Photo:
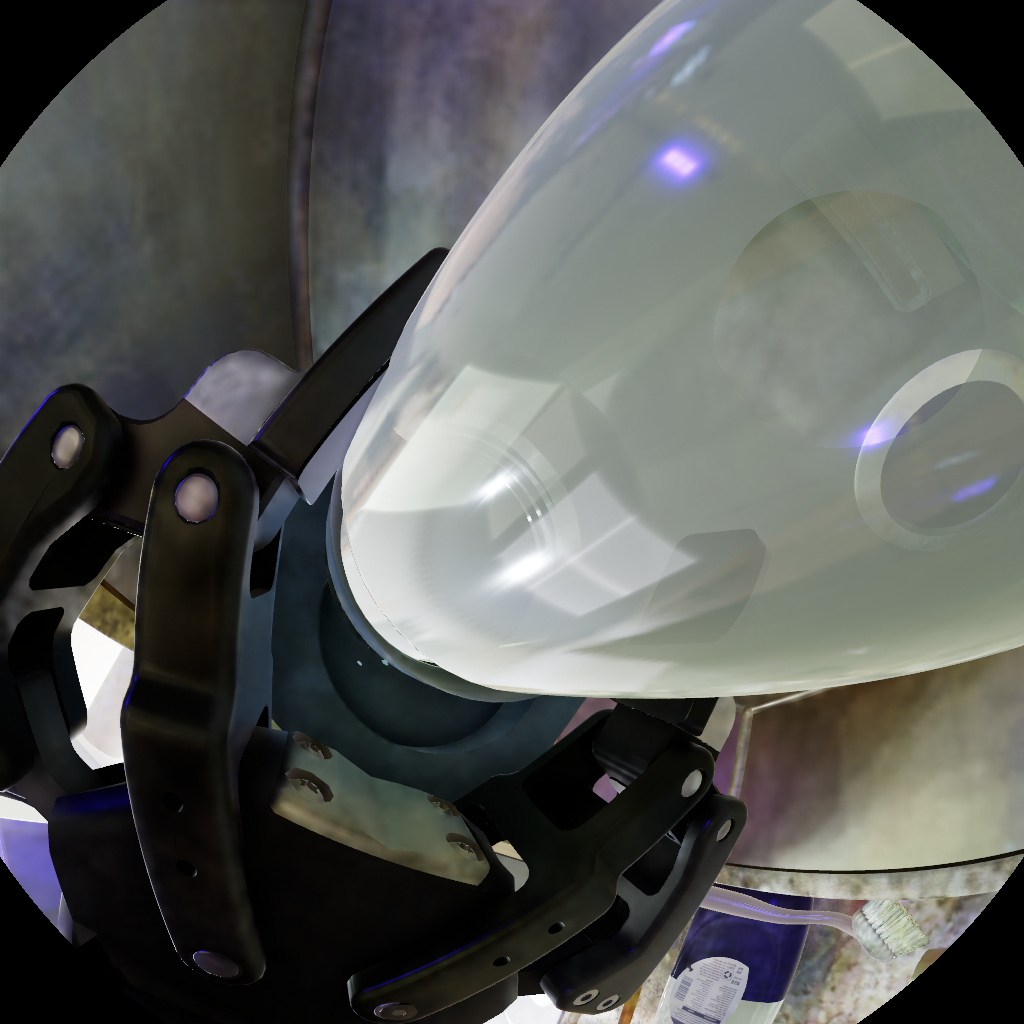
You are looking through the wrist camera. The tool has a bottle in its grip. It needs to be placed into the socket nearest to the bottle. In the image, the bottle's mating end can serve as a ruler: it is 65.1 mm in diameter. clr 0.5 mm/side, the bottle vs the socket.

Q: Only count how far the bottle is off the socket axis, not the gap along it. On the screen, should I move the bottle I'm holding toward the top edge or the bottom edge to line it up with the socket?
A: bottom
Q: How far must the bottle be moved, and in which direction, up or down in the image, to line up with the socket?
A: 17.6 mm down
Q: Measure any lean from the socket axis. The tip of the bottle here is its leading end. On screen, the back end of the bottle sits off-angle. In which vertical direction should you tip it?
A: Up
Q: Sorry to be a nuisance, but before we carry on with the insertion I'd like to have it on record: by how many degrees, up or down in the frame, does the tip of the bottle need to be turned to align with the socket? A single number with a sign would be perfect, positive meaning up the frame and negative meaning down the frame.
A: -5°
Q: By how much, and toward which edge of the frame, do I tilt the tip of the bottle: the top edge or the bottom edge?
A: 5° toward the bottom edge
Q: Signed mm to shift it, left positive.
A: -3.5 mm
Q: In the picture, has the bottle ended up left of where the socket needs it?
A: Yes
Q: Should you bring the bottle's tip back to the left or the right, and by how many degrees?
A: The right, 3°
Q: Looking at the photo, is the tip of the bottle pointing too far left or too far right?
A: It's pointing too far left.
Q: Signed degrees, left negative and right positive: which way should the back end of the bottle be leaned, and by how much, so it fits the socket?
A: -3°
